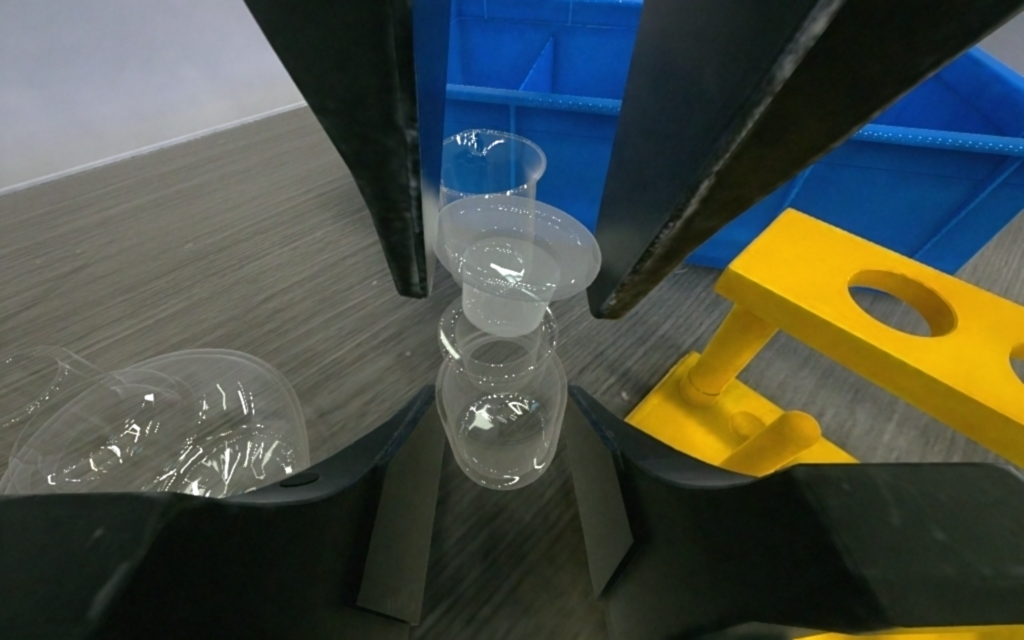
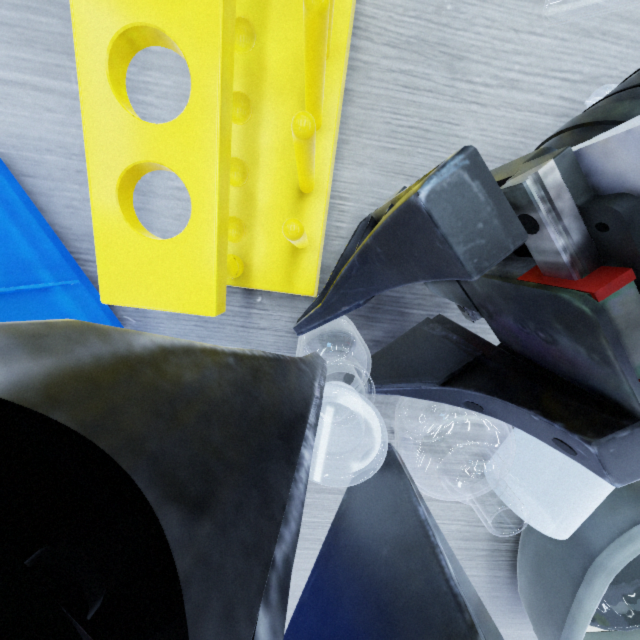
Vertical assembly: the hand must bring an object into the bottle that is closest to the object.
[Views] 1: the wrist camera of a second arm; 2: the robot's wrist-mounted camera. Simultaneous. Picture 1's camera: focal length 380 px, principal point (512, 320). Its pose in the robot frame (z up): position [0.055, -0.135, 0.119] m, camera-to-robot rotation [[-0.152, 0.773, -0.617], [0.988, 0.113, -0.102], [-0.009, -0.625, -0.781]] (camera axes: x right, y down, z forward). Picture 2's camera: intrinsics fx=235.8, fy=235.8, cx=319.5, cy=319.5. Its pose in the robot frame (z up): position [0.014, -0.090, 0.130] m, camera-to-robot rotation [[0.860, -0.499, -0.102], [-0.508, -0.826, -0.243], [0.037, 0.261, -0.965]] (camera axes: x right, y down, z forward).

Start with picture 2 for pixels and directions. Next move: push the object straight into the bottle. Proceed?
No. Swing the object's rear end 12.2° right and 6.0° farther from the camera, pivoting on its leading end. Shift the object 2 mm right and 1 mm farther from the camera. Then slide it straight in.
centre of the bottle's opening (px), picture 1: (497, 326)
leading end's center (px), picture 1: (502, 307)
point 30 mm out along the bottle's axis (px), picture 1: (492, 240)
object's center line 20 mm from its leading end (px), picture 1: (517, 242)
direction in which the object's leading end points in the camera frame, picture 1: [-0.18, 0.72, 0.67]
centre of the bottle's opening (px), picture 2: (340, 396)
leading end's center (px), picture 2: (336, 404)
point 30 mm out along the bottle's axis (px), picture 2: (350, 447)
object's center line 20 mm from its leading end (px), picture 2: (329, 435)
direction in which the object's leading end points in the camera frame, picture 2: [0.19, -0.20, 0.96]
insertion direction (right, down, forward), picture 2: [-0.04, -0.26, 0.96]
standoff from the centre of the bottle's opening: 6 mm
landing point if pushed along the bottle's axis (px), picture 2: (335, 395)
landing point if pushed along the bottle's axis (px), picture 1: (503, 322)
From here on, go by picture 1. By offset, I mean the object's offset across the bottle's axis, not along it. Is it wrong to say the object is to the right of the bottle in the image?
No
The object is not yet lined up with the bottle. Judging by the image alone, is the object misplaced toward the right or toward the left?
Toward the right
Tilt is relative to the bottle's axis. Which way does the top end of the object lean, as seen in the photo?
Right
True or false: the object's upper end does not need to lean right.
true
